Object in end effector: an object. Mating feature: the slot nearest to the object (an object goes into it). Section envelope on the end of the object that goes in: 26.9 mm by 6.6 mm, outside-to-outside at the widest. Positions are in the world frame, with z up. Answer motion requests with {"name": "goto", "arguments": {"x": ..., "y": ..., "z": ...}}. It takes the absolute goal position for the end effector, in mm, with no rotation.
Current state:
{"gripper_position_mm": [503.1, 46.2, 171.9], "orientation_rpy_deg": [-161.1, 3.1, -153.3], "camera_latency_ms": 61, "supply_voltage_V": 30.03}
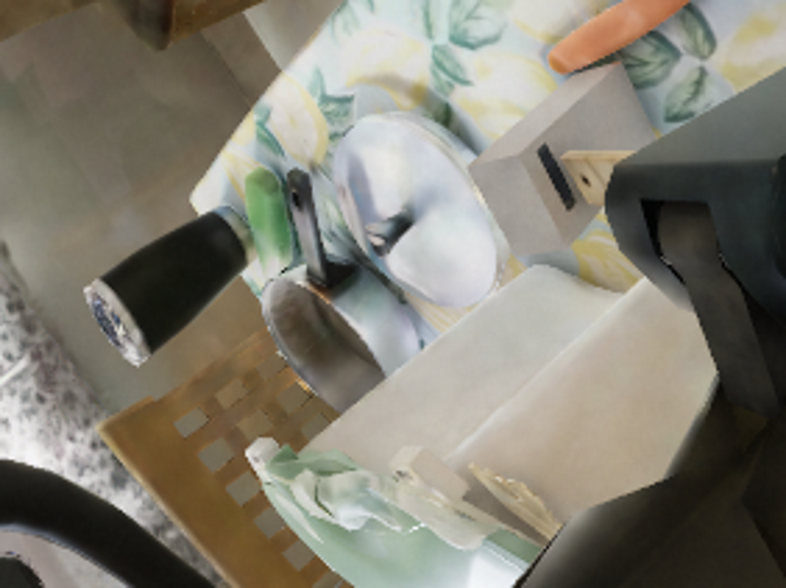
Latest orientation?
[-161.1, 3.1, -153.3]
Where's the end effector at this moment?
[503.1, 46.2, 171.9]
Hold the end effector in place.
{"name": "goto", "arguments": {"x": 503.1, "y": 46.2, "z": 171.9}}
